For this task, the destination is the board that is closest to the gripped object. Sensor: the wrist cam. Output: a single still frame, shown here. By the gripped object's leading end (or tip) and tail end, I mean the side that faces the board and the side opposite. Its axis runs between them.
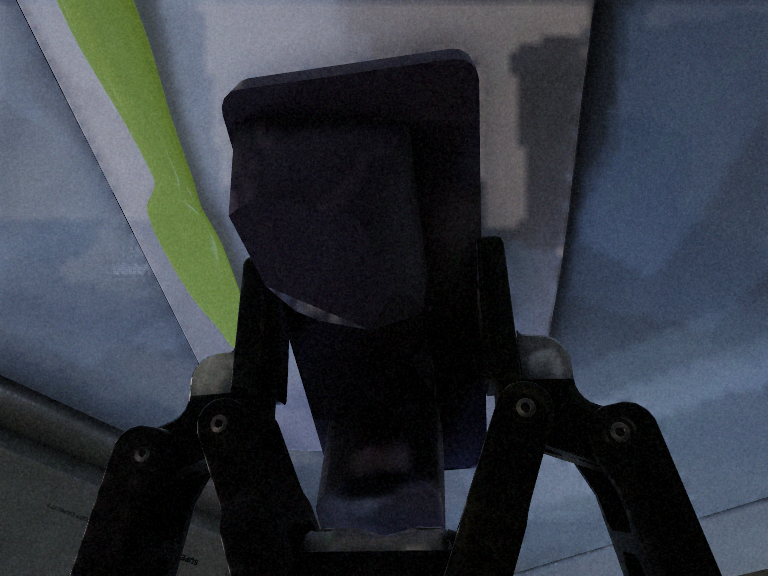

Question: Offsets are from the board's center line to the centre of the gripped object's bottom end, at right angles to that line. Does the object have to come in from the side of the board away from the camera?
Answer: No

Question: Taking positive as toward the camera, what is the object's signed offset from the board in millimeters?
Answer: +5 mm

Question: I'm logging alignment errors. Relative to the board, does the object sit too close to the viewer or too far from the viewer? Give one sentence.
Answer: It sits too close to the viewer.

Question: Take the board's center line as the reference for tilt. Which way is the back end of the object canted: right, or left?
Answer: It's canted right.

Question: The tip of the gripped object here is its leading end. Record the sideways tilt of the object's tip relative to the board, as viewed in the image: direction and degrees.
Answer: Left, 2.9°

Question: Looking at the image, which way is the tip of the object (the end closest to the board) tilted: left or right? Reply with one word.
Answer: left

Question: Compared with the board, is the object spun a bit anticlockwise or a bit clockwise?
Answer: anticlockwise

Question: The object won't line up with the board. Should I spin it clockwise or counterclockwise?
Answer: Spin it 1.7° clockwise.

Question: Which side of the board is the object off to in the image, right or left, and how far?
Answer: Right, 19 mm

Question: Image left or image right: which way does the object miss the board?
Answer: Image right

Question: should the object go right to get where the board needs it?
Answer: no

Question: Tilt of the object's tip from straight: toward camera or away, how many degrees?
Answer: Away, 4.7°

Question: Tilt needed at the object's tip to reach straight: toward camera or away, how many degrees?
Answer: Toward, 4.7°
